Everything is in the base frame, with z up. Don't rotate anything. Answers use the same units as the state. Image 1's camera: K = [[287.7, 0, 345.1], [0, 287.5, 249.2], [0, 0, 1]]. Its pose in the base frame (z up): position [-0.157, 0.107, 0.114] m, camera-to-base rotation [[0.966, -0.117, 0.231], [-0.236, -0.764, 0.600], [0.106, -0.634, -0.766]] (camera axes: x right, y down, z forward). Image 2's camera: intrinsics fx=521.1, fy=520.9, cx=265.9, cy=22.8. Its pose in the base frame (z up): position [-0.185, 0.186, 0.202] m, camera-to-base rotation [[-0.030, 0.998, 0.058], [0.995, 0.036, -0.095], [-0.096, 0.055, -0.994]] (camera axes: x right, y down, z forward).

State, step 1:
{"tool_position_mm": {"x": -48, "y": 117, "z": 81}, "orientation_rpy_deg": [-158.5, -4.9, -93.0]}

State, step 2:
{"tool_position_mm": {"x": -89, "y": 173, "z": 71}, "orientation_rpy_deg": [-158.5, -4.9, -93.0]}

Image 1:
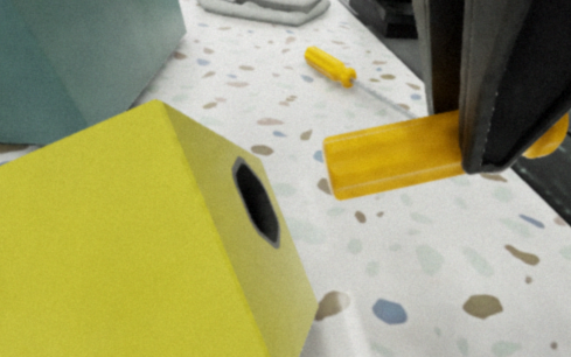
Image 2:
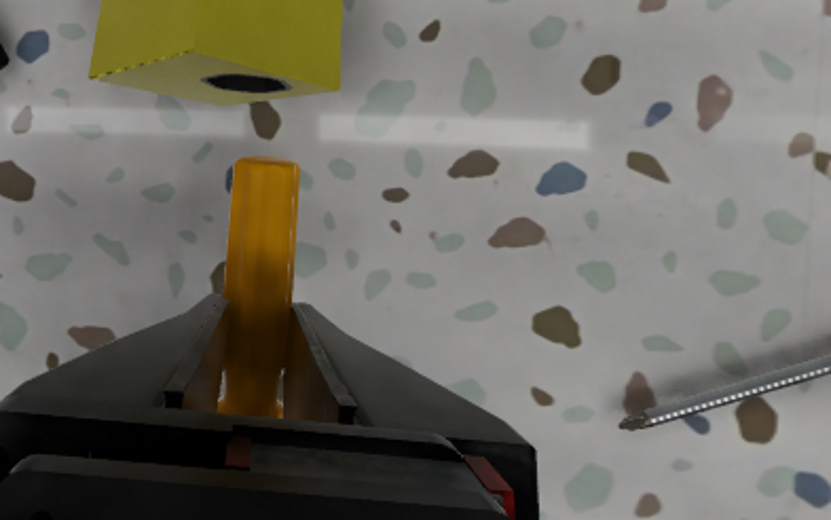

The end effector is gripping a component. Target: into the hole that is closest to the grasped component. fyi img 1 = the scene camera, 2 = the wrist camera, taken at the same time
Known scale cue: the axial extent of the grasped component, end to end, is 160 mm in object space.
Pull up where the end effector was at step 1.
{"x": -48, "y": 117, "z": 81}

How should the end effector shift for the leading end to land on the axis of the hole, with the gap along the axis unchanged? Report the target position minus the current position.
{"x": -1, "y": -7, "z": 3}

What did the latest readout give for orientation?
[-158.5, -4.9, -93.0]
